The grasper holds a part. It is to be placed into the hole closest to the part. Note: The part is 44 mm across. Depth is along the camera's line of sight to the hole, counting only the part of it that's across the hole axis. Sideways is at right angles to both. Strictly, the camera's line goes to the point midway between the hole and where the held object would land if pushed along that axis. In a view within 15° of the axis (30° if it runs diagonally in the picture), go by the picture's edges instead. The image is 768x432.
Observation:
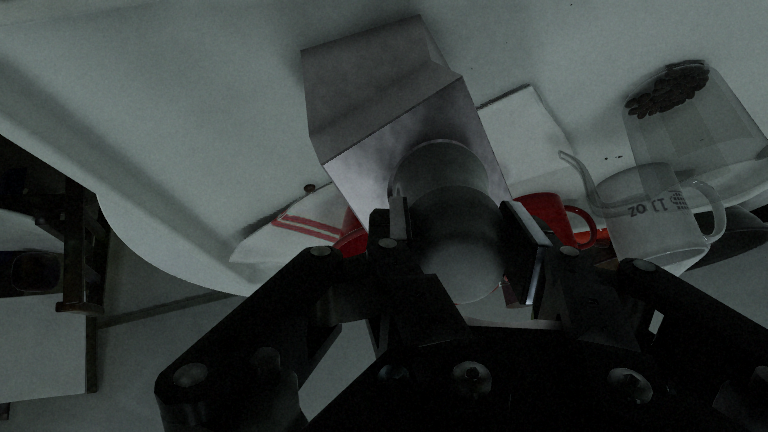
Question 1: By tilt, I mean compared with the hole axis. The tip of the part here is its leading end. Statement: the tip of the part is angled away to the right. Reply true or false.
true

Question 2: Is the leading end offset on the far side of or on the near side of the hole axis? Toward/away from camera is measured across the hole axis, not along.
Near side

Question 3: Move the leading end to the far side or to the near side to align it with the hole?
Far side

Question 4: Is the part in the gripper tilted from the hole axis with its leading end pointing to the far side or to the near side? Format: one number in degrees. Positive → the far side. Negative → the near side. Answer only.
12

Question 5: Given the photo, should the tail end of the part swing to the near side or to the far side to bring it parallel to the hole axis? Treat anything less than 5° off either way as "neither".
Far side
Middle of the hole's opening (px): [434, 186]
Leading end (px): [439, 187]
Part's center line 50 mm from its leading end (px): [454, 241]
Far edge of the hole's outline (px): [460, 215]
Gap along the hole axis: 9 mm
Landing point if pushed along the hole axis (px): [432, 179]
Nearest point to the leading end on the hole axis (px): [441, 194]
